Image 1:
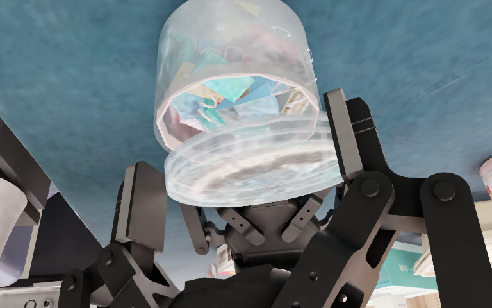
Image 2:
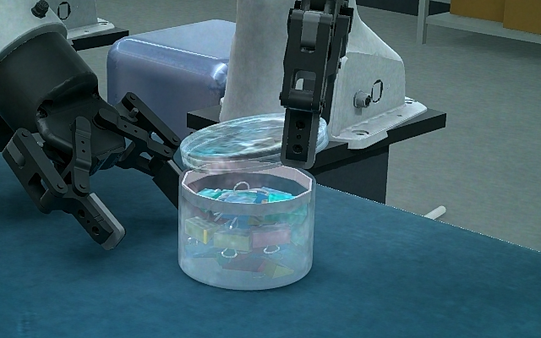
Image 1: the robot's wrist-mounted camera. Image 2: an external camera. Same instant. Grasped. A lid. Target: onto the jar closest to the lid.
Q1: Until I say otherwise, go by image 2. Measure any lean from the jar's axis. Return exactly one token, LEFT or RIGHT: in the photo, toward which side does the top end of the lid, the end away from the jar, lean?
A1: LEFT
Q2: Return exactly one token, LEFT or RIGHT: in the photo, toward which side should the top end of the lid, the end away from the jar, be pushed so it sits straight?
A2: RIGHT
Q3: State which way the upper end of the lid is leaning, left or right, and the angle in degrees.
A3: Left, 11 degrees
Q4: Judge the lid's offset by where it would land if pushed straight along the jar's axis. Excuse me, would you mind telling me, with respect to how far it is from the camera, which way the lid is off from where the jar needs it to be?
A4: Too near the camera
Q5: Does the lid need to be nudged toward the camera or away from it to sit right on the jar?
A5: Away from it
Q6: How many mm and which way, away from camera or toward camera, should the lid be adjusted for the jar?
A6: 18.3 mm away from the camera.
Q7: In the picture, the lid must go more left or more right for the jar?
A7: More left
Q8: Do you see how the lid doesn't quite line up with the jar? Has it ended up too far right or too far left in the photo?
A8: It's ended up too far right.
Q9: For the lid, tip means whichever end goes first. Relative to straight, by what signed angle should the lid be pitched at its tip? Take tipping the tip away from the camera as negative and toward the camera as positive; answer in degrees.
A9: -2°
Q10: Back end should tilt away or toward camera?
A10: toward
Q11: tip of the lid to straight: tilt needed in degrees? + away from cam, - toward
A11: +2°
